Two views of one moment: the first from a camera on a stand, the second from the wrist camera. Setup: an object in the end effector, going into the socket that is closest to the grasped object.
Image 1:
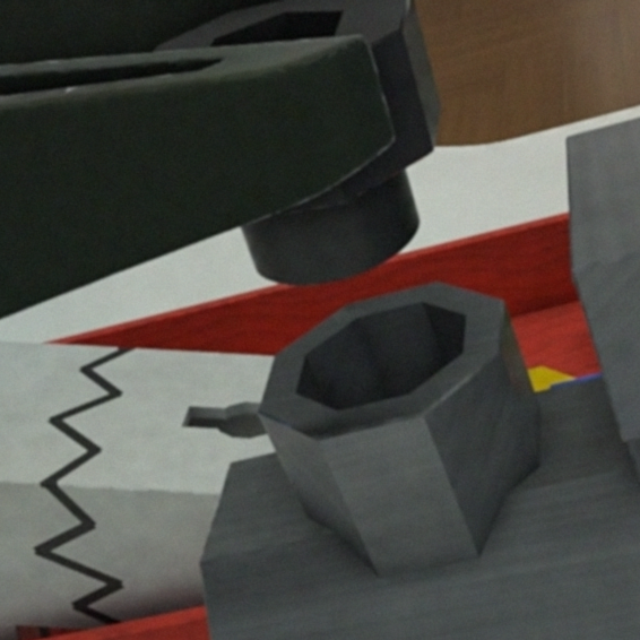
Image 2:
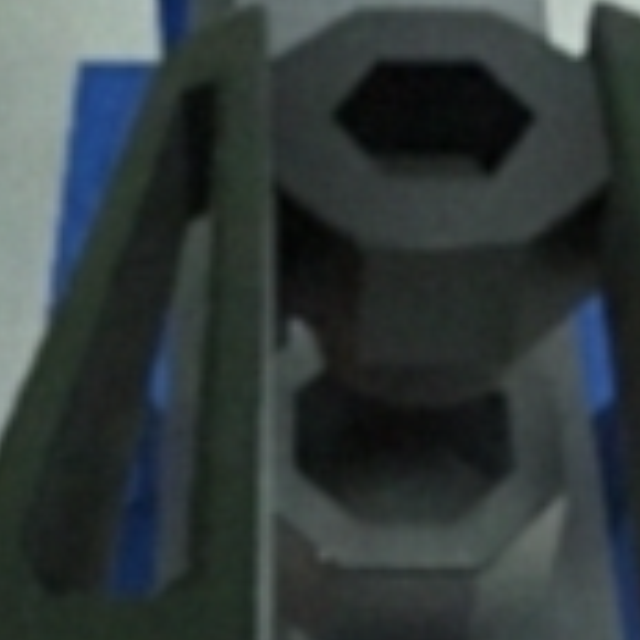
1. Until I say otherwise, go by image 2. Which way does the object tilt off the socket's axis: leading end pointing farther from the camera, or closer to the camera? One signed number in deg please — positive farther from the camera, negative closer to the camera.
-4

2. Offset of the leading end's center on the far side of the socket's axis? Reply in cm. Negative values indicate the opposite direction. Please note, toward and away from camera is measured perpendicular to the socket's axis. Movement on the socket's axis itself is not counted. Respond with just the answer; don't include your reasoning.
0.02
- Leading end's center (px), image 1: [337, 243]
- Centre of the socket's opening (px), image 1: [381, 353]
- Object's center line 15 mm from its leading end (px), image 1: [292, 100]
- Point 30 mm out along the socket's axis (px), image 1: [274, 87]
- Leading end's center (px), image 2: [418, 324]
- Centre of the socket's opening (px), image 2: [402, 430]
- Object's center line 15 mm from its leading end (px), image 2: [429, 179]
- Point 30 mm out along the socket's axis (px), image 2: [426, 177]
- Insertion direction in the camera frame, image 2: [-0.01, 0.71, 0.71]
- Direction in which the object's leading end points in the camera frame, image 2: [0.00, 0.75, 0.66]
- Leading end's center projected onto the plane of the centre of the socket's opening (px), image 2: [408, 428]
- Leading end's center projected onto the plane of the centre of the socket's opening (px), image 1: [383, 356]
